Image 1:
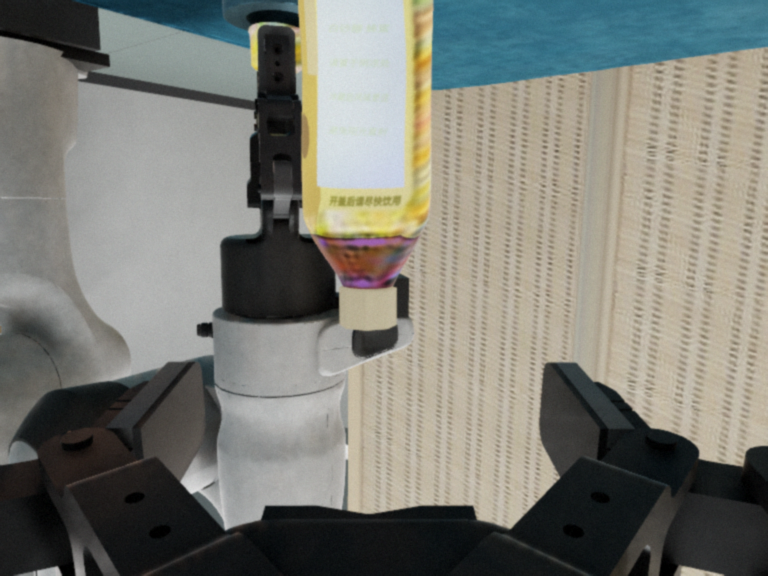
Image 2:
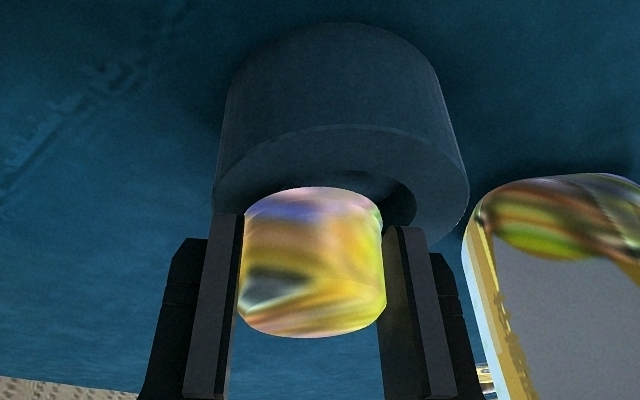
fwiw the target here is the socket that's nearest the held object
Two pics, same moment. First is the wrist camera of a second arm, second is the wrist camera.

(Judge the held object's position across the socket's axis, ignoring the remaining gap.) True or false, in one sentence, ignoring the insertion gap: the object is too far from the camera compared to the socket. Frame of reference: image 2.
False, it is not too far from the camera.
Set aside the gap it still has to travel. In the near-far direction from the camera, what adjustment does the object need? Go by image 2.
Move it farther from the camera.
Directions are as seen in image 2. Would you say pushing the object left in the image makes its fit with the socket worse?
Yes
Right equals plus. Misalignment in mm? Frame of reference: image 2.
-7 mm
